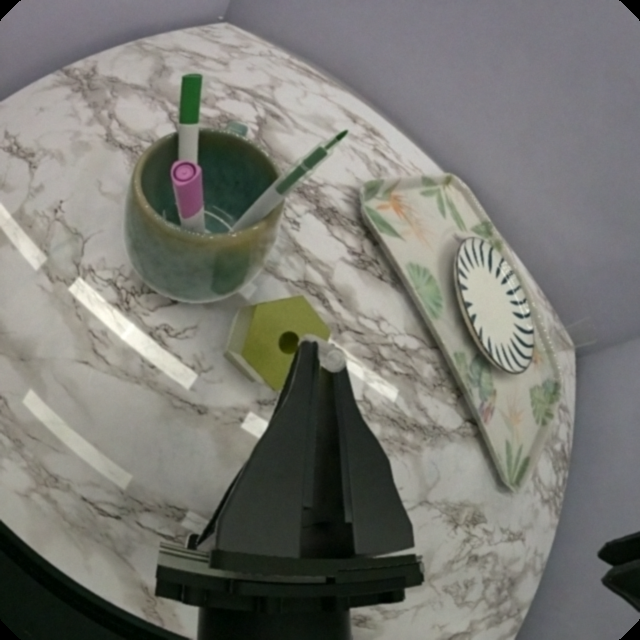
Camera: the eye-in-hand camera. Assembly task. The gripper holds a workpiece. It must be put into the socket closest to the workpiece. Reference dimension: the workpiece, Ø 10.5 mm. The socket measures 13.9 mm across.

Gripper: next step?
Tilt the workpiece's tail end 6 degrees up in the image and 13 degrees away from the camera, pivoting on its leading end. Move the workpiece 5 mm away from the camera. Then slide it straight in.
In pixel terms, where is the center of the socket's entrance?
(289, 342)
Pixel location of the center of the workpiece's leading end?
(308, 344)
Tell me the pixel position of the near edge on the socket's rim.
(278, 341)
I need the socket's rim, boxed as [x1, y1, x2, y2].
[278, 331, 299, 354]
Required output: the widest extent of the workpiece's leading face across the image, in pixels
22
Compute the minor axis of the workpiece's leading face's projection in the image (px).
21
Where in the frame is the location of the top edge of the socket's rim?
(291, 331)
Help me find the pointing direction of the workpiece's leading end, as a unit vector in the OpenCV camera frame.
[-0.27, -0.06, 0.96]
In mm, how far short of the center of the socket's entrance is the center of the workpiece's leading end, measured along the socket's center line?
33 mm
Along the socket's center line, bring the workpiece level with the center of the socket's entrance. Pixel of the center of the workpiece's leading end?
(281, 340)
